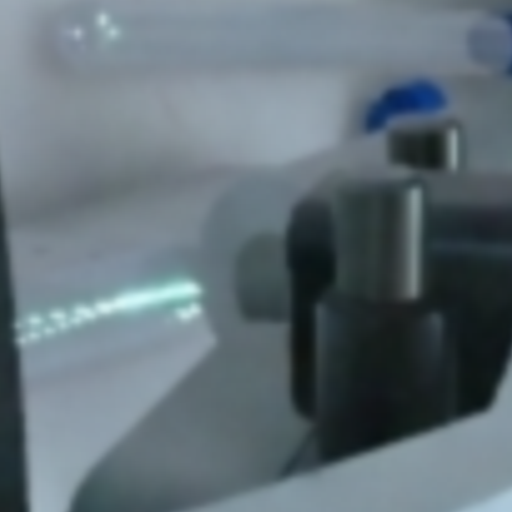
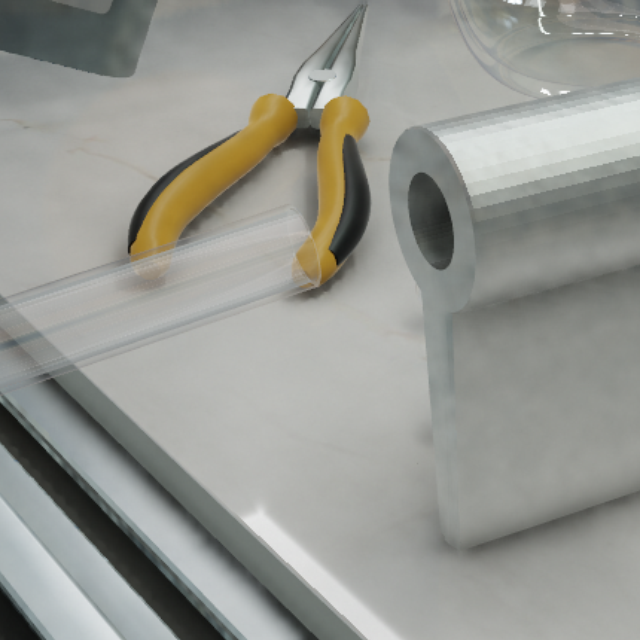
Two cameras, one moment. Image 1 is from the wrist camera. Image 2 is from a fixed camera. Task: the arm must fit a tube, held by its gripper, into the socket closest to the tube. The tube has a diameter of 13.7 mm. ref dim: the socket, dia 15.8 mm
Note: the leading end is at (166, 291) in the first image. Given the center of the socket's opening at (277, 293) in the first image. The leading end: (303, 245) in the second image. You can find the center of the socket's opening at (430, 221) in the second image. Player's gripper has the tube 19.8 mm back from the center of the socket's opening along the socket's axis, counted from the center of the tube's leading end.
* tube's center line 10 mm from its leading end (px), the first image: (102, 309)

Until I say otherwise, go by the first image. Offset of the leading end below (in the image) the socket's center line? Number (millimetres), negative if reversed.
-5.3

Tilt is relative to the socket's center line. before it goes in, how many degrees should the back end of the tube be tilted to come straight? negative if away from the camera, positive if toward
+5°

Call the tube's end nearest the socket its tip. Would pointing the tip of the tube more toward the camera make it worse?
Yes
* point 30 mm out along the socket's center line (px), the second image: (254, 264)
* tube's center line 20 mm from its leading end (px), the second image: (183, 285)
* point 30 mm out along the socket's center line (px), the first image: (118, 358)
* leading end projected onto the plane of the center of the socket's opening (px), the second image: (416, 217)
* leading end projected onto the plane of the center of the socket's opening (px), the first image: (266, 252)

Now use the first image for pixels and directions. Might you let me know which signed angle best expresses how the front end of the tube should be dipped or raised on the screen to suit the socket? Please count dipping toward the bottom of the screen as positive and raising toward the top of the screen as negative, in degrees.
-4°

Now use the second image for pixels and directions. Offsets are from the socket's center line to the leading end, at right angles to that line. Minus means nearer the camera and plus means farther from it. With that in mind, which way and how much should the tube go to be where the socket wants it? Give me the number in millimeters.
-5.2 mm

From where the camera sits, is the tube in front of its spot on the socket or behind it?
behind
